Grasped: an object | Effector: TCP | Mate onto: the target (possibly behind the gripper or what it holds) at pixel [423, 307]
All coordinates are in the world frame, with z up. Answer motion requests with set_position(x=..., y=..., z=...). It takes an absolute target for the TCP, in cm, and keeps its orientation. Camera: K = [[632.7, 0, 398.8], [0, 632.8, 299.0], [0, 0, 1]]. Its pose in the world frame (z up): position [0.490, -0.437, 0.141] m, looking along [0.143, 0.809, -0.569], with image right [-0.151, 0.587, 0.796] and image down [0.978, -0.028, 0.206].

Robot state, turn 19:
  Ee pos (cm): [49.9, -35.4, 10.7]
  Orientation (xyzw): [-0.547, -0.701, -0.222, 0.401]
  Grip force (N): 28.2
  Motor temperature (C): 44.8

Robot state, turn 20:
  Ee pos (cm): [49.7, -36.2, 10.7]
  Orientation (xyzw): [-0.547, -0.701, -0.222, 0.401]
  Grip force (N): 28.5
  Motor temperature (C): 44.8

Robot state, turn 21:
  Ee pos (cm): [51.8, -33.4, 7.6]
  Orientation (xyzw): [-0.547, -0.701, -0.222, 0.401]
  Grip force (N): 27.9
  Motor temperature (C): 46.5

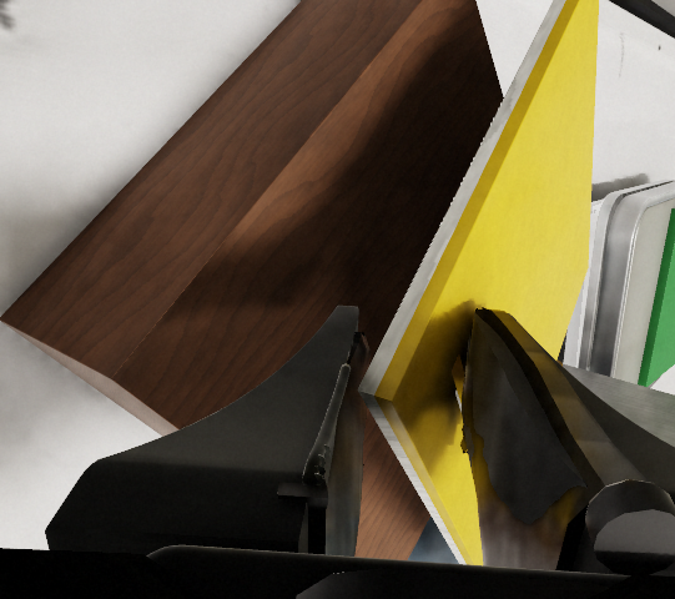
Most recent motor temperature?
46.5 C
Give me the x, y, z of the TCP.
[51.8, -33.4, 7.6]
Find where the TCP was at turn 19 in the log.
[49.9, -35.4, 10.7]
